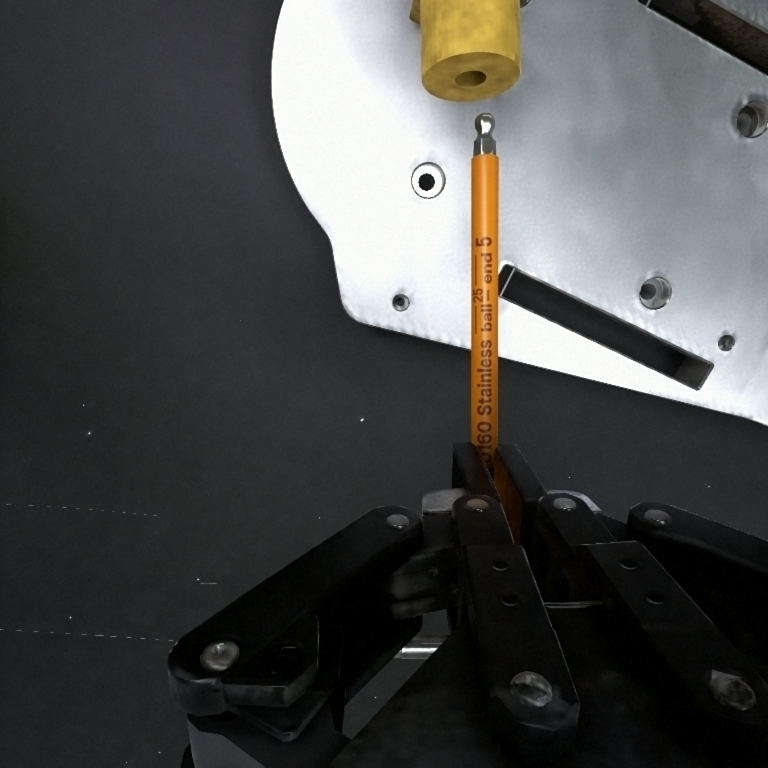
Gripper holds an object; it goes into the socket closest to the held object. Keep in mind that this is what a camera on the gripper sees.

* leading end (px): (484, 115)
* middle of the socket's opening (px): (470, 78)
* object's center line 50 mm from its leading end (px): (484, 293)
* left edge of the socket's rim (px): (455, 80)
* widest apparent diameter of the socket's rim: 31 px
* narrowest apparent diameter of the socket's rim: 16 px
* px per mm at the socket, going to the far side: 1.8
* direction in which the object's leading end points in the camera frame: [-0.01, -1.00, -0.08]
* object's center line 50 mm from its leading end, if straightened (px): (488, 292)
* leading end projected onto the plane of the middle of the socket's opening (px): (484, 77)
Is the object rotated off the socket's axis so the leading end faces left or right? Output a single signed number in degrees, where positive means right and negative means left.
1
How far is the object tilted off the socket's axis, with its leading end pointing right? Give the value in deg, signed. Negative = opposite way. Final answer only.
1
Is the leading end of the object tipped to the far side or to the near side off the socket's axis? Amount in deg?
near side, 4 degrees
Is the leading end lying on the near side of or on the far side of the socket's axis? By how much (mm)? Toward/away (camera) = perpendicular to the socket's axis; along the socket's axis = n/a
near side, 0.1 mm
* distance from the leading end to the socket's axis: 3.8 mm
